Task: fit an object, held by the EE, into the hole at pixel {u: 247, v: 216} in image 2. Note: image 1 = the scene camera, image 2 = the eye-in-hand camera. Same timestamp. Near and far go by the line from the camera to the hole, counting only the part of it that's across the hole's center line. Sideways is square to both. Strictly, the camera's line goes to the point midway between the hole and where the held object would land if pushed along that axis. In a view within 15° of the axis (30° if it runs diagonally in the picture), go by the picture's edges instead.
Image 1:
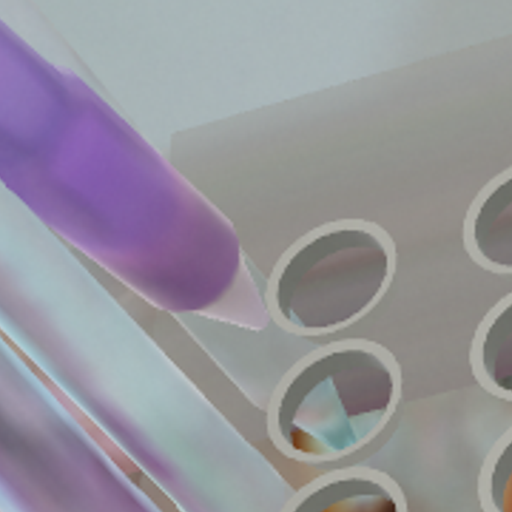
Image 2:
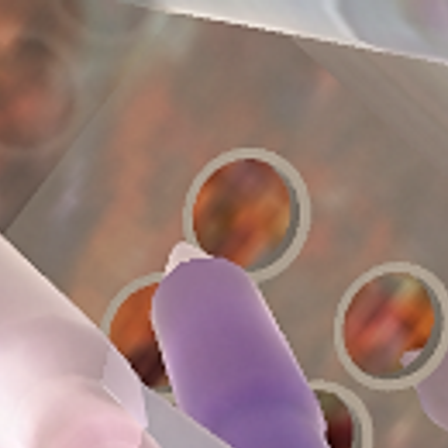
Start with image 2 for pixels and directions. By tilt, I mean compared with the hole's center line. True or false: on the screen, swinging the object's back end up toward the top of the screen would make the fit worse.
False
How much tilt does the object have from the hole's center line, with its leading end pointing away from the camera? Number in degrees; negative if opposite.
+3
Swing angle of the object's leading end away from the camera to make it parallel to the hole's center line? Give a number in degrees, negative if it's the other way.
-3
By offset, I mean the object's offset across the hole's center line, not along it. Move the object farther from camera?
Yes
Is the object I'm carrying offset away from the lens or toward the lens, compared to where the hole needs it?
It's offset toward the lens.
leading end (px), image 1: (264, 324)
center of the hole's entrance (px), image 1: (330, 276)
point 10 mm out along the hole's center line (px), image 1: (285, 213)
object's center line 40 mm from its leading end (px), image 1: (54, 146)
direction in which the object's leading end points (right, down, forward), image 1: [0.38, 0.35, 0.86]
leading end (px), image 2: (180, 248)
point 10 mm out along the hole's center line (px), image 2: (281, 232)
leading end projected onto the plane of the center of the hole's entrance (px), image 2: (169, 242)
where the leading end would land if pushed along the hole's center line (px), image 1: (281, 346)
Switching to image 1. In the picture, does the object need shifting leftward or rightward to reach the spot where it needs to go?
It needs shifting rightward.
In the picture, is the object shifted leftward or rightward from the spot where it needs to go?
It's shifted leftward.
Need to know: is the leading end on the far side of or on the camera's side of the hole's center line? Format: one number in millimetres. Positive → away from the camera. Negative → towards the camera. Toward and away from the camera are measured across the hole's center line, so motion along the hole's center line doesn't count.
-4
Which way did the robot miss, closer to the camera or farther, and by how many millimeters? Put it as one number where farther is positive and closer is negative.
-4 mm
